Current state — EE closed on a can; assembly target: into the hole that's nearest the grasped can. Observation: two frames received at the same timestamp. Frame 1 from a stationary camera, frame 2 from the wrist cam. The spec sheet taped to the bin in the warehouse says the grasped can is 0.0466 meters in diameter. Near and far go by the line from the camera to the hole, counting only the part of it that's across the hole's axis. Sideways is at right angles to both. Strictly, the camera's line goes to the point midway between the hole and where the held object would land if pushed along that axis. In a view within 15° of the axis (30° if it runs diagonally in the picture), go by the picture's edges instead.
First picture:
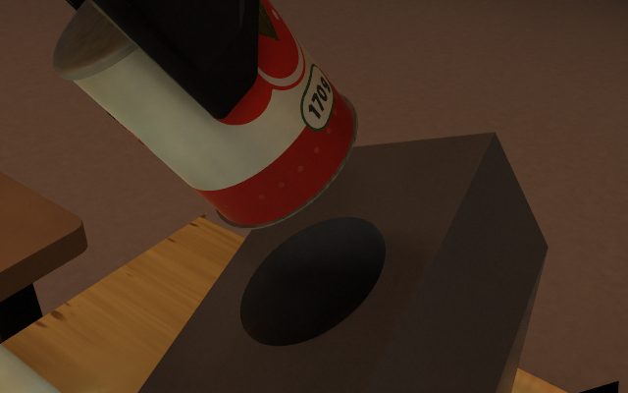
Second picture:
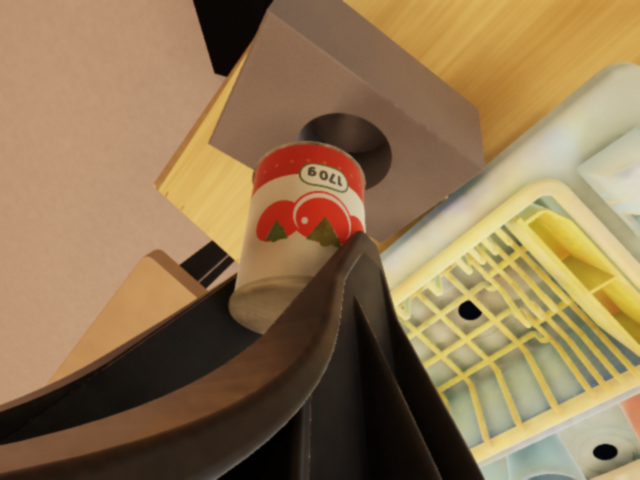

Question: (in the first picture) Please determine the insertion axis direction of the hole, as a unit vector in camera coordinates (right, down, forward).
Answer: [0.49, 0.71, 0.51]

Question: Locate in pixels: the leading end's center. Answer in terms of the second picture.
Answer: [308, 185]

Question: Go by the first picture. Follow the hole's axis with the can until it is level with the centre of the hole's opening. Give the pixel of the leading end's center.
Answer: [342, 243]

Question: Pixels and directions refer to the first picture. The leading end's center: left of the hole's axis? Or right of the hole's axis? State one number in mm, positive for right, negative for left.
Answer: 13.3

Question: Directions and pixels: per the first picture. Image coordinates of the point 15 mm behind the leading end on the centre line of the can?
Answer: [249, 120]

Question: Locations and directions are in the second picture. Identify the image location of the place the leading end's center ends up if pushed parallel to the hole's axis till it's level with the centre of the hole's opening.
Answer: [324, 136]

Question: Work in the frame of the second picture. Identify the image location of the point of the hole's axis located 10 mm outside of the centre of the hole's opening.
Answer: [339, 170]

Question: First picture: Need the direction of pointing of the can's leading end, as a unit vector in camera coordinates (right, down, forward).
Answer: [0.54, 0.57, 0.62]

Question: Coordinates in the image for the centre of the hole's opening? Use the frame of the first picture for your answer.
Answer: [310, 276]

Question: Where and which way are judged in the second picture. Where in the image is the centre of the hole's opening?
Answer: [342, 156]

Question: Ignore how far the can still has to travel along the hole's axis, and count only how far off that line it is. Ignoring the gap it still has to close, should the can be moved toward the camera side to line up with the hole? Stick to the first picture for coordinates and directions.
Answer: Yes

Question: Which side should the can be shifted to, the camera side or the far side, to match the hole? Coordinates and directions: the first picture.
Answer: The camera side, 4.2 mm.

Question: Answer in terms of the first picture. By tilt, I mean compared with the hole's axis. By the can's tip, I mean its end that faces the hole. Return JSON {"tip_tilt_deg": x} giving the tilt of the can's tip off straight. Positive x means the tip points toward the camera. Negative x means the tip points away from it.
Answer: {"tip_tilt_deg": -8}

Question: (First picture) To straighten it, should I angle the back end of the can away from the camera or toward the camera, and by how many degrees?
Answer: Away from the camera, 8 degrees

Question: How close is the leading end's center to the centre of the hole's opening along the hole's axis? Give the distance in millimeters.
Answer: 34.3 mm

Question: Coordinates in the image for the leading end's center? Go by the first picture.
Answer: [282, 156]

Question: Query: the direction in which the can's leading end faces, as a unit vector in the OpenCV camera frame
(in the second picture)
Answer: [0.03, -0.82, 0.57]

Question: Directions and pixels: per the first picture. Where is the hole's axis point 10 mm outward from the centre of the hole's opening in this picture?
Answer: [292, 253]

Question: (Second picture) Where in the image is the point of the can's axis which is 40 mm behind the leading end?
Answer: [303, 269]
